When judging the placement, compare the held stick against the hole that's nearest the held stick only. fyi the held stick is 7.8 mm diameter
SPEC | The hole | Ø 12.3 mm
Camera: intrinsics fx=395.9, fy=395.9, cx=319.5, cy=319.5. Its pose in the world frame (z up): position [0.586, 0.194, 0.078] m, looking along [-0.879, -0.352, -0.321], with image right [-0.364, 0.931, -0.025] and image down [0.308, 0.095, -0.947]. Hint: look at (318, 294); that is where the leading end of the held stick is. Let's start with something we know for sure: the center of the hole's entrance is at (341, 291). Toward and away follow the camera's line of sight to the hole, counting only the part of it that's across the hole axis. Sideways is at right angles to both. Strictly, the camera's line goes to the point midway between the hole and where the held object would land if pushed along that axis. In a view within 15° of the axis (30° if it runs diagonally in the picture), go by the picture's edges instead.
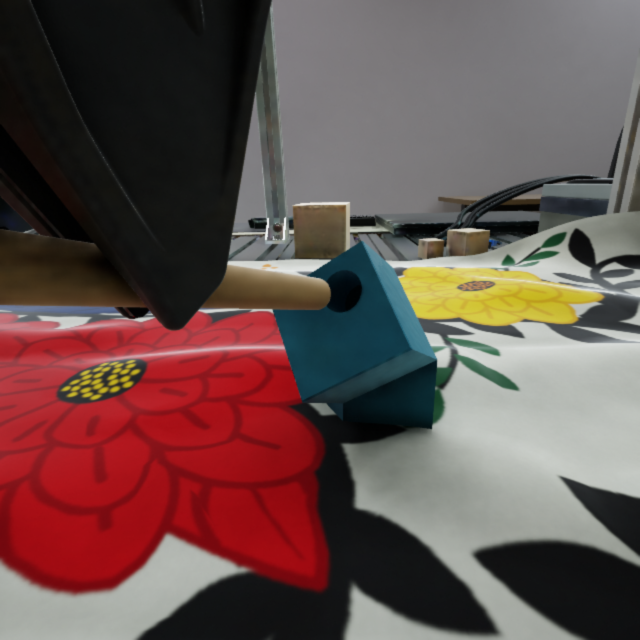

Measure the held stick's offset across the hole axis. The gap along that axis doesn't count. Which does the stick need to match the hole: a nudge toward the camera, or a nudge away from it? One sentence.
It needs a nudge away from the camera.
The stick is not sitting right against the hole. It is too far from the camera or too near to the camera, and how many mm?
Too near to the camera, by 3.4 mm.
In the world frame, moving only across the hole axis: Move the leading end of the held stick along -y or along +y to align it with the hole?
-y
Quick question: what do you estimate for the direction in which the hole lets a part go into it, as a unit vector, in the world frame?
[-0.87, 0.18, -0.46]
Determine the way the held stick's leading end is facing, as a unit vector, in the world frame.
[-0.95, 0.15, -0.28]
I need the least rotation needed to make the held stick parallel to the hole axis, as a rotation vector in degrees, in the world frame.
[-1, -11, -2]
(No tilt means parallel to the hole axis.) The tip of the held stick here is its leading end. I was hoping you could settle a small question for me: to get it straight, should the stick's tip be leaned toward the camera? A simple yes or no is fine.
Yes
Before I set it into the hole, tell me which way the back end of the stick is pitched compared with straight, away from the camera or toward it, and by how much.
Toward the camera by 5.5°
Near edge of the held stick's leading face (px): (330, 300)
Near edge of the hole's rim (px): (359, 300)
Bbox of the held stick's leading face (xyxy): [304, 278, 332, 310]
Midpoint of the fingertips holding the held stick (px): (177, 296)
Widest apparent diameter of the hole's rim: 44 px
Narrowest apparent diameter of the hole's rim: 38 px
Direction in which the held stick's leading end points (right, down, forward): [0.50, -0.01, 0.87]
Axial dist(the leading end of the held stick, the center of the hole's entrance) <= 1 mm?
No
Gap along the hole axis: 15.2 mm
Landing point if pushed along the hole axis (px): (345, 307)
